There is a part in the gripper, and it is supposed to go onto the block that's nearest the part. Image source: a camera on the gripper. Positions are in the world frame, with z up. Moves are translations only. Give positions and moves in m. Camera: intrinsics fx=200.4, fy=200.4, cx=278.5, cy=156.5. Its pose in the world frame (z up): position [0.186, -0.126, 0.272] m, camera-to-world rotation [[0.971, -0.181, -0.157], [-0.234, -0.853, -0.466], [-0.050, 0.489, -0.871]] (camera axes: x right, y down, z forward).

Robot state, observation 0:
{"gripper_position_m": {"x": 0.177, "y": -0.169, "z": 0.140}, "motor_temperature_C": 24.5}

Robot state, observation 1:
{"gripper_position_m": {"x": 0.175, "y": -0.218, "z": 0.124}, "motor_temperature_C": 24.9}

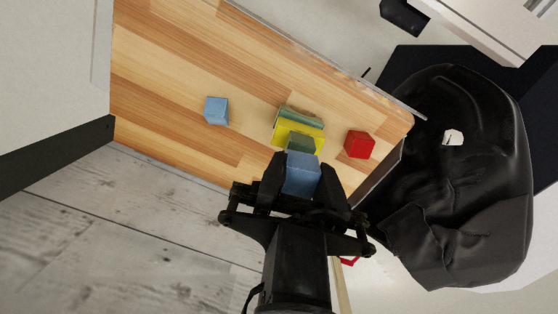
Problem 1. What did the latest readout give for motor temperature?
24.9 C

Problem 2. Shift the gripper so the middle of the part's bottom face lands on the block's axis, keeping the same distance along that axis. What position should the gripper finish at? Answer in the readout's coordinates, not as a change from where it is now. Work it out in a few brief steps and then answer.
Now at {"x": 0.175, "y": -0.218, "z": 0.124}
Move by {"x": 0.000, "y": -0.004, "z": 0.000}
x: 0.175 + 0.000 = 0.175
y: -0.218 - 0.004 = -0.222
z: 0.124 + 0.000 = 0.124
Answer: {"x": 0.175, "y": -0.222, "z": 0.124}

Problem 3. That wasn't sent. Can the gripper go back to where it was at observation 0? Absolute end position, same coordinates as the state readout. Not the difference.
{"x": 0.177, "y": -0.169, "z": 0.140}

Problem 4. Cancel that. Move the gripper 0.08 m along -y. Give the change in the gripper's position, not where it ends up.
{"x": 0.000, "y": -0.080, "z": 0.000}
